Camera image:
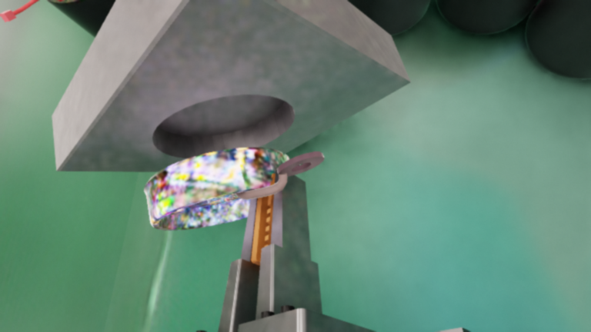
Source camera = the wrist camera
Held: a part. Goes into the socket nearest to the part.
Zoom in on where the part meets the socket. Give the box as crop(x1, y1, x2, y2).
crop(50, 20, 340, 310)
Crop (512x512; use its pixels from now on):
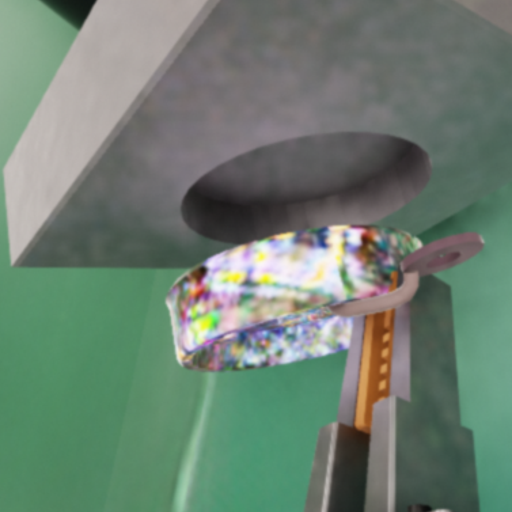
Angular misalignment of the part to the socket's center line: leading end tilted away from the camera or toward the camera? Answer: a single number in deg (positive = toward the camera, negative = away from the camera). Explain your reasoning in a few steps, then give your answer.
If it were straight, the part would be seen about 73° from end-on
It's seen about 72° from end-on
Its rear end leans 73 - 72 = 1° toward the camera, so its leading end points away from the camera
So: -1
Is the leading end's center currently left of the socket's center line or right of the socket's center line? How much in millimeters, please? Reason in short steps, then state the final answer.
Leading end at x=301, y=272, socket at x=314, y=198
Gap along the axis ≈ 22.5 mm
Pushed straight in, it lands at x=286, y=204
Its miss has a component of 28.2 px left
Scale that way ≈ 3.29 px/mm
Offset = 28.2 / 3.29 = 8.6 mm
So: Left, 8.6 mm
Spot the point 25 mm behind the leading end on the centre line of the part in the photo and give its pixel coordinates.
x=319, y=353
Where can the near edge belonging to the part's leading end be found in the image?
x=287, y=228
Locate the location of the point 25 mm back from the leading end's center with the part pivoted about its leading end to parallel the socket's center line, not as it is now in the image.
x=320, y=353
